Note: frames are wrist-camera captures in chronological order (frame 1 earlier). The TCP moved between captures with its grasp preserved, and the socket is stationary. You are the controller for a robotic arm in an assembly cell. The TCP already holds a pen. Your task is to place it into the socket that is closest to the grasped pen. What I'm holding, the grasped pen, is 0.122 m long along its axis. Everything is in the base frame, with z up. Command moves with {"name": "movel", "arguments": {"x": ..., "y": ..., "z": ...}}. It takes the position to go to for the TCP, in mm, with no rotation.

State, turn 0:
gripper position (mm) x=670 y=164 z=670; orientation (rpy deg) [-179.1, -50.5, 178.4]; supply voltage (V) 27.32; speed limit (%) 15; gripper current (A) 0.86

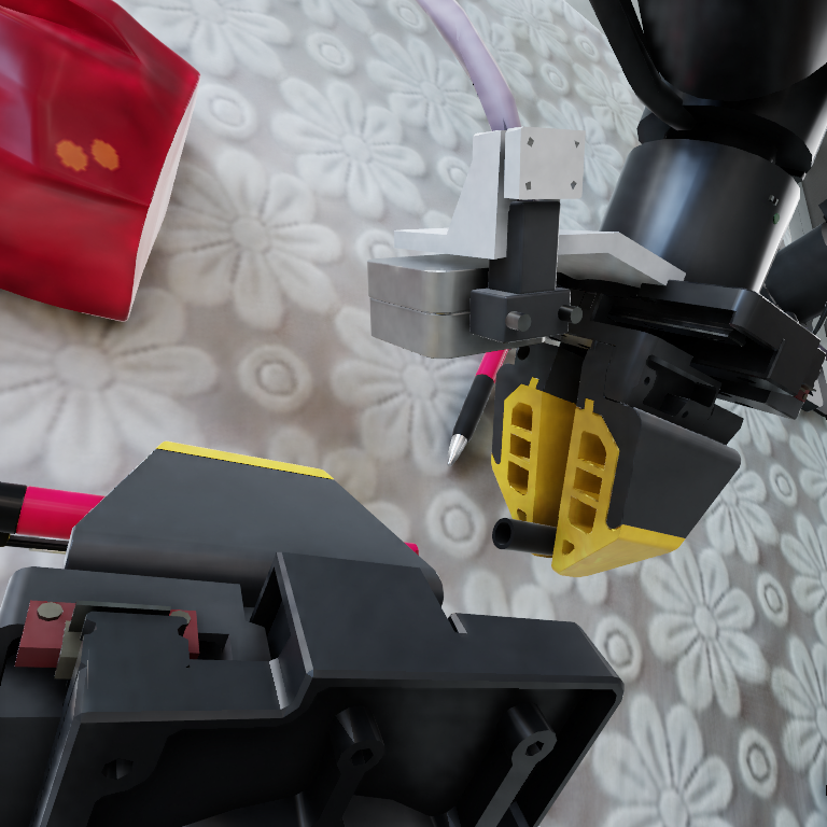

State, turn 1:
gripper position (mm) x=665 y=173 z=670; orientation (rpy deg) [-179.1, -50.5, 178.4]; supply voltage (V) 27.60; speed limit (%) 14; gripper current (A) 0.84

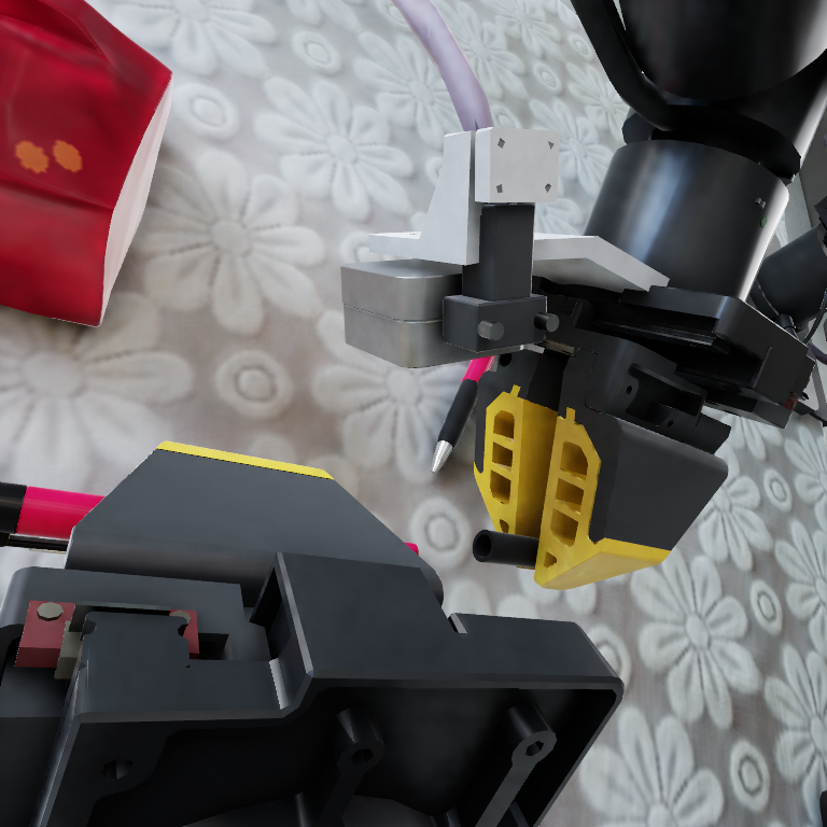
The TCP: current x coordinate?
665
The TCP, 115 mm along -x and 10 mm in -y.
{"name": "movel", "arguments": {"x": 550, "y": 163, "z": 670}}
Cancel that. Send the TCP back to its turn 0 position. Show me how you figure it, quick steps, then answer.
Now at x=665 y=173 z=670
Move by x=5 y=-9 z=0
x: 665 + 5 = 670
y: 173 - 9 = 164
z: 670 + 0 = 670
Answer: {"name": "movel", "arguments": {"x": 670, "y": 164, "z": 670}}
